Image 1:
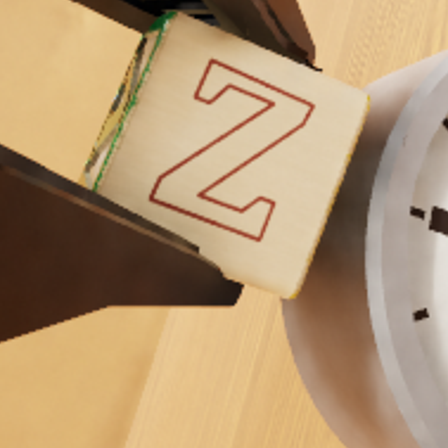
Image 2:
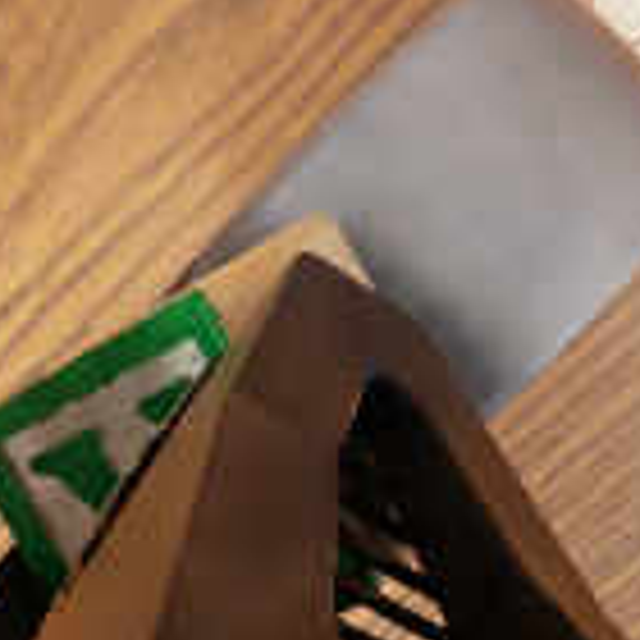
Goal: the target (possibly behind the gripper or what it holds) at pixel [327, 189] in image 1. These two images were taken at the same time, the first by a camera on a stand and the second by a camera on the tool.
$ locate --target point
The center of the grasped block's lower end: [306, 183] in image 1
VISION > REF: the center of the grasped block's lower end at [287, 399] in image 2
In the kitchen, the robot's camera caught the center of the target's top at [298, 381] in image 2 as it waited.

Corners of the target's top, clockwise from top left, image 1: [299, 150], [392, 119], [363, 241], [271, 249]
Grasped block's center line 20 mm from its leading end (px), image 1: [183, 135]
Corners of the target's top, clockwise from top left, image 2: [237, 214], [467, 440], [357, 540], [138, 325]
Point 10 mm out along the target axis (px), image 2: [263, 417]
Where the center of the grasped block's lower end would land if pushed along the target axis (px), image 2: [299, 386]
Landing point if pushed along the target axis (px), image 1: [327, 191]
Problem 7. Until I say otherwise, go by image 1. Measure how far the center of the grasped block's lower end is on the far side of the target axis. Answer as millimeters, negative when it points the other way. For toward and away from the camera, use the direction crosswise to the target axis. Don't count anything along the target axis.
-1
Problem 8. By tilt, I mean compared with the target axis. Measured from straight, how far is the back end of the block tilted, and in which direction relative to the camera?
3°, away from the camera
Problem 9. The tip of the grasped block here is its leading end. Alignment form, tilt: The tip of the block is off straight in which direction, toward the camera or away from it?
The tip is off straight by 3° toward the camera.
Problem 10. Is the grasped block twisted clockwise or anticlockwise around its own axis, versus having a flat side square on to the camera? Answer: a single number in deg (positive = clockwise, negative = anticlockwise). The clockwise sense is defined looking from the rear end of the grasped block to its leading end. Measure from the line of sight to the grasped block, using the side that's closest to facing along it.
1
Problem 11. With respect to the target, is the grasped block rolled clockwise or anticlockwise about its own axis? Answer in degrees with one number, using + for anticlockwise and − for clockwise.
-15
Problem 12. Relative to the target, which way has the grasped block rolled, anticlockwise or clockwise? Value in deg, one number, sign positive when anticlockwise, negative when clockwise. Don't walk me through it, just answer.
-15
